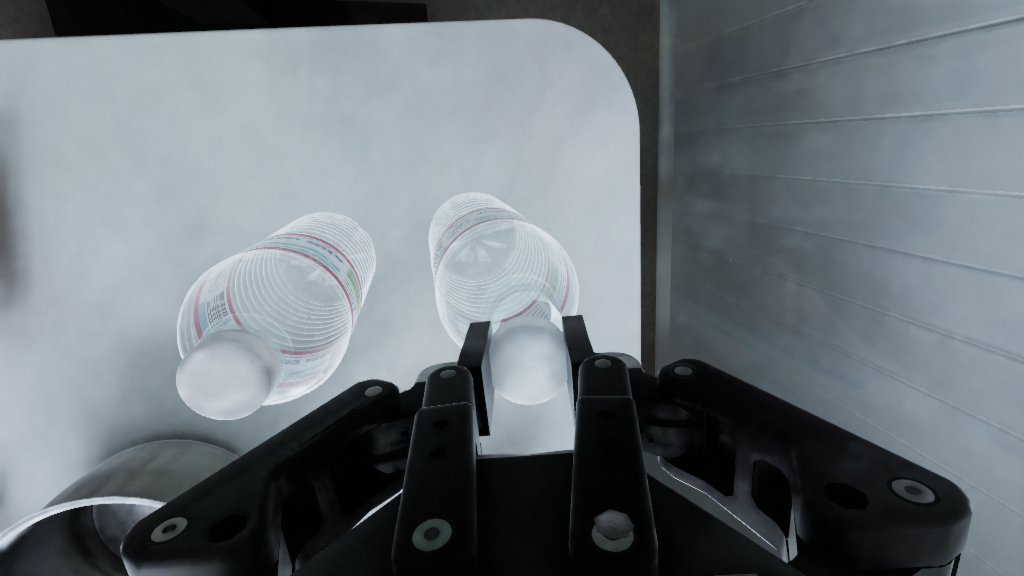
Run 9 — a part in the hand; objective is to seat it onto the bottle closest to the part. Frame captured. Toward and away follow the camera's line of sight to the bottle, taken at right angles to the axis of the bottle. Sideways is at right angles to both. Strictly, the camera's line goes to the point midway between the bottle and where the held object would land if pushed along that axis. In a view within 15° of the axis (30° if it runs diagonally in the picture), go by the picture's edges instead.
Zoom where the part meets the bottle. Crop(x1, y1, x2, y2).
crop(420, 250, 600, 430)
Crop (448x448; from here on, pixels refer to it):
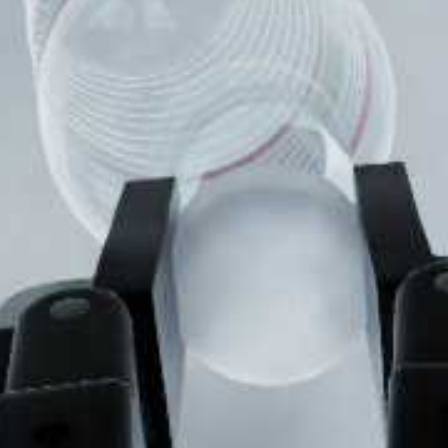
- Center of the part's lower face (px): x=270, y=260
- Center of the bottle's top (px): x=261, y=178
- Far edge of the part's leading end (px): x=316, y=345
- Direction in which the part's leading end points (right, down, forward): [0.03, -0.19, 0.98]
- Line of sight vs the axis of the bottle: 24 degrees
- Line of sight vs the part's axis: 19 degrees
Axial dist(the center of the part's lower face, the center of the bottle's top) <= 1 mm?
No
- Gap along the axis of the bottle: 16 mm
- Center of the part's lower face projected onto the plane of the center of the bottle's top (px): x=245, y=216
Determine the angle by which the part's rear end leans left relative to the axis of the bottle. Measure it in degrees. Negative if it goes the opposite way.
+9
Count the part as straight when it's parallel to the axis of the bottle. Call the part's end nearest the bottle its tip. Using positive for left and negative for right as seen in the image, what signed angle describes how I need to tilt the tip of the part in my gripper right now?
9°
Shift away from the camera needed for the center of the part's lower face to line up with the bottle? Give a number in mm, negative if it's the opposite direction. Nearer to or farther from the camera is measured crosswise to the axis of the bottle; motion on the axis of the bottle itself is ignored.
-4
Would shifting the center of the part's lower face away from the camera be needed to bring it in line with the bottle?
No
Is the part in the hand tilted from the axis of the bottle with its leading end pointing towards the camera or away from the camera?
Away
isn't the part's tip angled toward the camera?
no
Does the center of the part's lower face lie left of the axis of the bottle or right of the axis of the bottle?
Left
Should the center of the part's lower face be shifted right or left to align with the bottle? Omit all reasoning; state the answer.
Right
